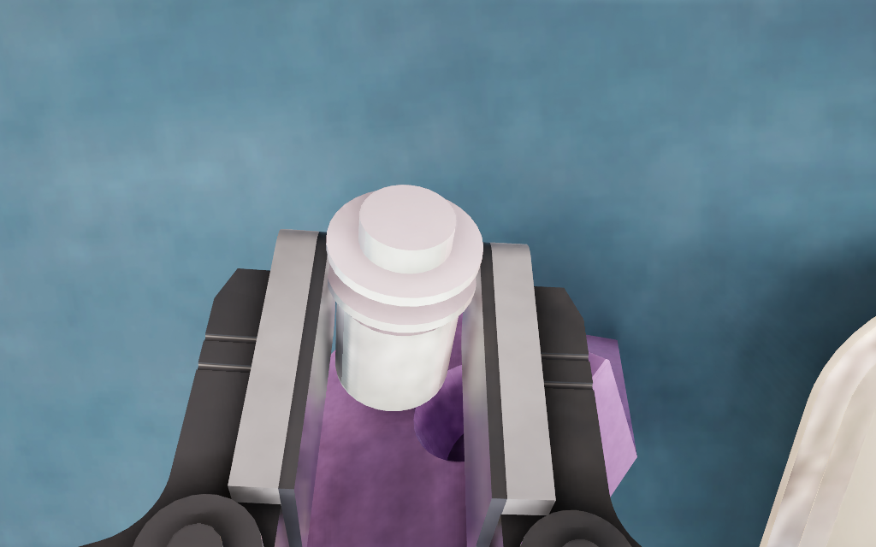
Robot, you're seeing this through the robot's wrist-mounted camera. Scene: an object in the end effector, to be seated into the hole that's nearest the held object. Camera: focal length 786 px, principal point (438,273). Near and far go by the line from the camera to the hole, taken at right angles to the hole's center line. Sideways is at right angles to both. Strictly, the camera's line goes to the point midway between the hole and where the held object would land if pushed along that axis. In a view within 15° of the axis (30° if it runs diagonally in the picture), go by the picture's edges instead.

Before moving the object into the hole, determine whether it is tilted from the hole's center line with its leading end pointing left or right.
Left

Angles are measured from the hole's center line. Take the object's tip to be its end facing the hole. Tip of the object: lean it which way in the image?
Right

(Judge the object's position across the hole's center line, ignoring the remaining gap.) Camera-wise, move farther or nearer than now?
Nearer

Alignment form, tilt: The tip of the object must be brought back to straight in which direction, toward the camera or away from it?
The tip must be brought back 12.5° toward the camera.

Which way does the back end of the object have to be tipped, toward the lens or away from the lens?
Away from the lens

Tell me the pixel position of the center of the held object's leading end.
(391,369)

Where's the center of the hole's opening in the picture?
(469,409)

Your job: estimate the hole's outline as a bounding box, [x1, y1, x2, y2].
[413, 361, 527, 461]

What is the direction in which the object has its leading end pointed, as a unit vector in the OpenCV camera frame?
[-0.11, 0.69, 0.72]

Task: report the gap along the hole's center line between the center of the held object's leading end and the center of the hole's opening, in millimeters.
10.0

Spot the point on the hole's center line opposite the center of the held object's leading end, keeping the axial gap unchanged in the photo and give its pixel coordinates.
(449,370)

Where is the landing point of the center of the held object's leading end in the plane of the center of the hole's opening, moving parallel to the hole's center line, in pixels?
(413,406)

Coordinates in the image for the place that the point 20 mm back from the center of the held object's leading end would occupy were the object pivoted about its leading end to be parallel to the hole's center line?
(338,281)

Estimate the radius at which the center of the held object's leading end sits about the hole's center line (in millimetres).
9.7
